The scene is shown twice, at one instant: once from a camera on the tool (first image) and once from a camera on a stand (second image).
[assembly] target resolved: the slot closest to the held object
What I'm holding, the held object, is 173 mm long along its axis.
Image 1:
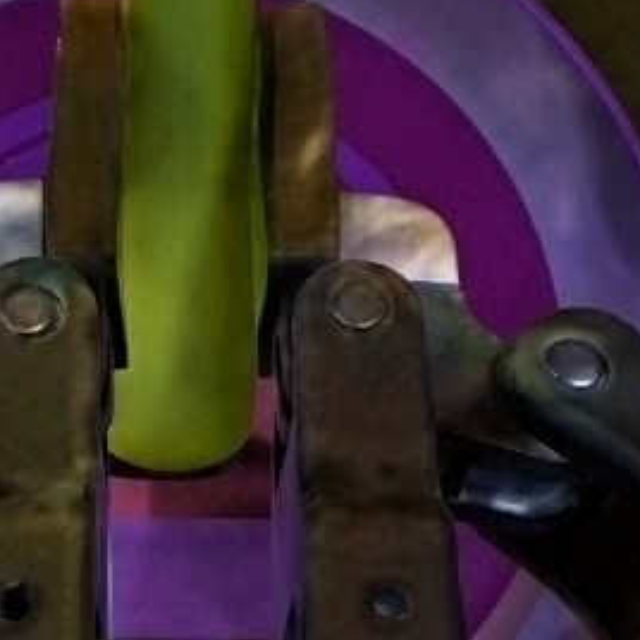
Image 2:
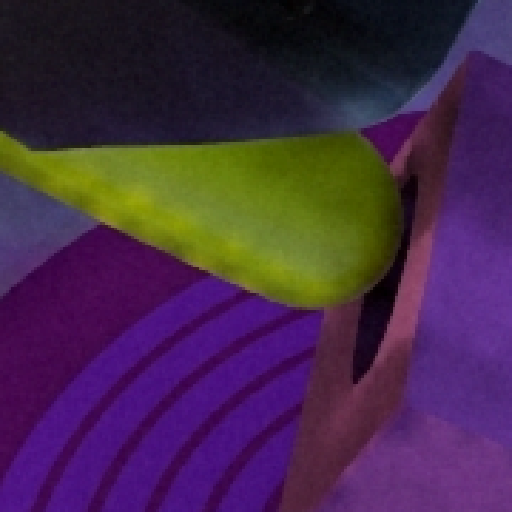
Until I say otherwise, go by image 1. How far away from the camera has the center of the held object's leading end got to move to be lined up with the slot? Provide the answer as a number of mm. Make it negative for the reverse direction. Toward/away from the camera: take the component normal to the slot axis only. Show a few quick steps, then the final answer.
Image 1: leading end at (170, 465), slot at (157, 451)
Image 2: leading end at (398, 246), slot at (385, 276)
Let g be the gap along the axis, d the offset away from image 1's camera, and s the offset to the right in image 1
s ≈ 1.9 mm
In image 1 it looks -1.9 mm out along the axis: 0.69 g + 0.72 d - 0.01 s = -1.9
In image 2 it looks 0.0 mm out along the axis: 0.98 g + 0.17 d + 0.15 s = 0.0
Solving: g = 0.2 mm, d = -2.8 mm
=> 2.8
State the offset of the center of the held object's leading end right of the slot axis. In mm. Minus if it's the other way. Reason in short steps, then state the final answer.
Leading end at (170, 465), slot at (157, 451)
Gap along the axis ≈ 0.2 mm
Pushed straight in, it lands at (170, 466)
Its miss has a component of 13.0 px right
Scale that way ≈ 6.84 px/mm
Offset = 13.0 / 6.84 = 1.9 mm
=> 1.9
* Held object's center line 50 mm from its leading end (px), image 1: (184, 177)
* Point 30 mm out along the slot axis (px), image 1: (160, 294)
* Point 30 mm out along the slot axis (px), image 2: (105, 157)
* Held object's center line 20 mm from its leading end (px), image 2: (213, 166)
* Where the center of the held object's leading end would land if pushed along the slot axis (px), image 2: (399, 246)
